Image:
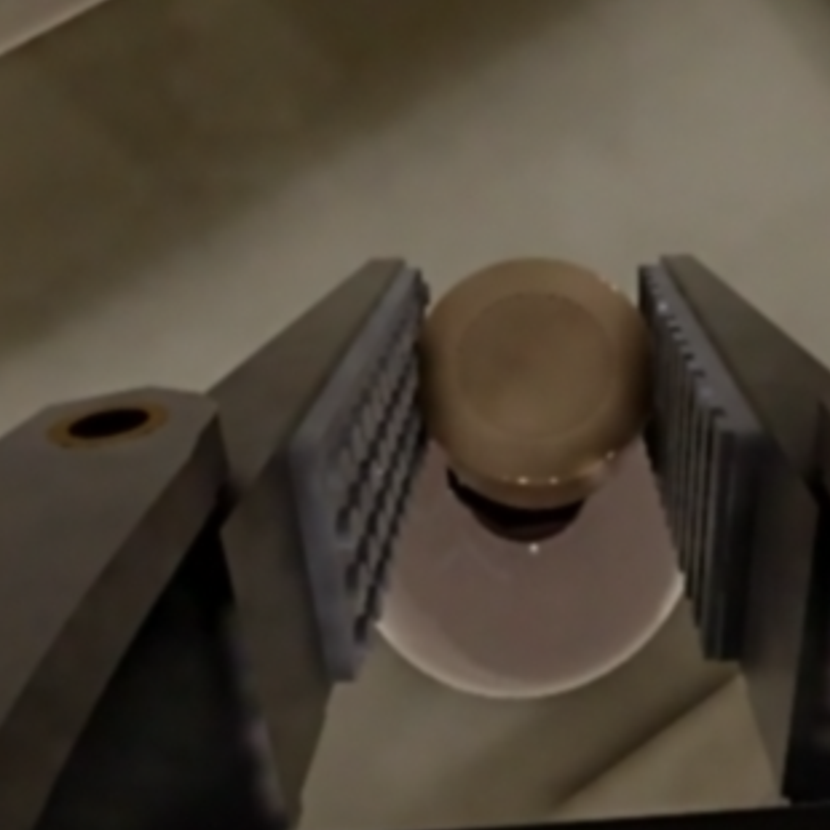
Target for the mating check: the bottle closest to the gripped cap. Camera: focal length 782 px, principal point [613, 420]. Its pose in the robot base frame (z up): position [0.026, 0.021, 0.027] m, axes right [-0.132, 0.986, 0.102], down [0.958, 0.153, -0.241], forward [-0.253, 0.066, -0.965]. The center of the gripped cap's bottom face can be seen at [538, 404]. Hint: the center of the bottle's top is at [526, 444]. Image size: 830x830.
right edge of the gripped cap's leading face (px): [645, 405]
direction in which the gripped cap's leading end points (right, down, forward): [-0.07, 0.31, 0.95]
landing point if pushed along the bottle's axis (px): [538, 410]
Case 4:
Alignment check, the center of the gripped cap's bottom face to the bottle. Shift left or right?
left
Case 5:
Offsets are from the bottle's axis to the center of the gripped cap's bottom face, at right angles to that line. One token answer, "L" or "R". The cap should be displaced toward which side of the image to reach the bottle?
L
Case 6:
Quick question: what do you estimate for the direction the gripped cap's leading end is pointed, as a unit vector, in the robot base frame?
[0.07, 0.04, -1.00]
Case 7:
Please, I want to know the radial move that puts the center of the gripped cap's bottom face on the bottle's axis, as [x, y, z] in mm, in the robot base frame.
[5.1, -0.9, 0.0]
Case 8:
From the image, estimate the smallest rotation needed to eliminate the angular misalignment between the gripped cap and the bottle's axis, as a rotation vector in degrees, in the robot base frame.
[-2, 4, 0]
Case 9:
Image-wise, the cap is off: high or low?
High
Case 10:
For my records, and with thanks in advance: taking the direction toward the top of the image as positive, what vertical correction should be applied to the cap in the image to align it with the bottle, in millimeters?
-5 mm
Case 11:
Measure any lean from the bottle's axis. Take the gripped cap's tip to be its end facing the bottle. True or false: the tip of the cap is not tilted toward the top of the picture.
True
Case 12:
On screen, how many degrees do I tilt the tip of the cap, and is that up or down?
4°, up
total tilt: 4 degrees
